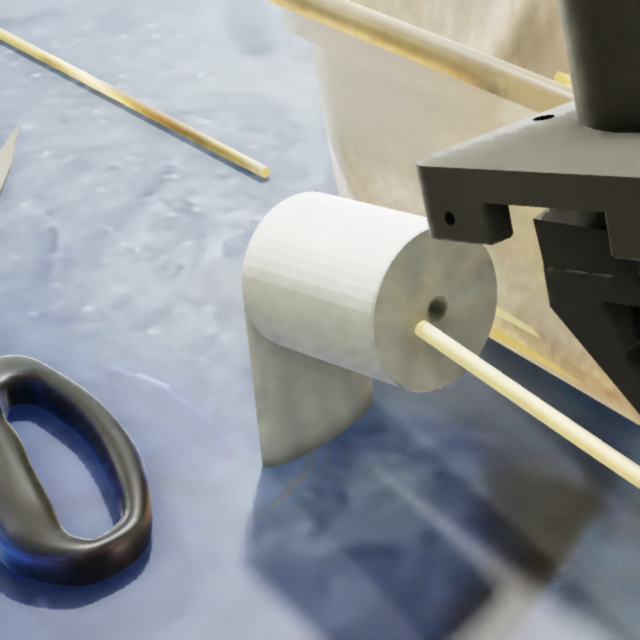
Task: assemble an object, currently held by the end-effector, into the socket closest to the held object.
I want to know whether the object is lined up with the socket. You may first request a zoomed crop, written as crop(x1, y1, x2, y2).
crop(390, 240, 550, 400)
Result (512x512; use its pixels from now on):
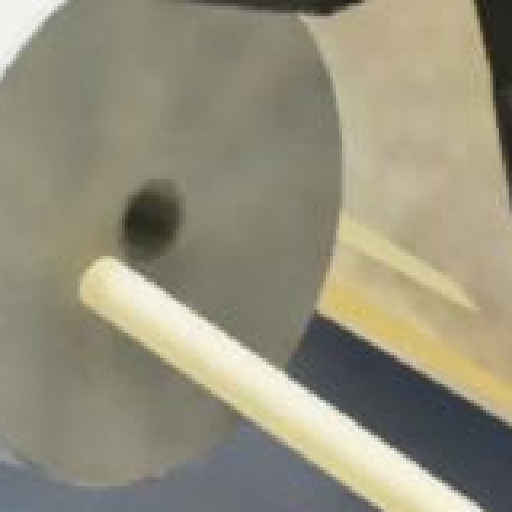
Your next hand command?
Swing the object's tail end 13.6° toward the top of the picture and 7.7° toward the viewer, pivoting on its leading end. Move the object 5 mm toward the top of the picture and 5 mm away from the viewer. Then guide it straight in.
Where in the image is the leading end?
[98, 280]
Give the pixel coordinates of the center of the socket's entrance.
[151, 220]
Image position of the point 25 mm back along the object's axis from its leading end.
[342, 444]
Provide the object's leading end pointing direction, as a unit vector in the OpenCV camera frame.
[-0.64, -0.45, 0.63]
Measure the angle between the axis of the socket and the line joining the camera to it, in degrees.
45.5°
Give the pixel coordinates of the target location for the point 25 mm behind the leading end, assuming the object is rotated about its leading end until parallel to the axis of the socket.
[346, 356]
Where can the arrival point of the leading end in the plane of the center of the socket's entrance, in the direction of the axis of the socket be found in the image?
[85, 276]
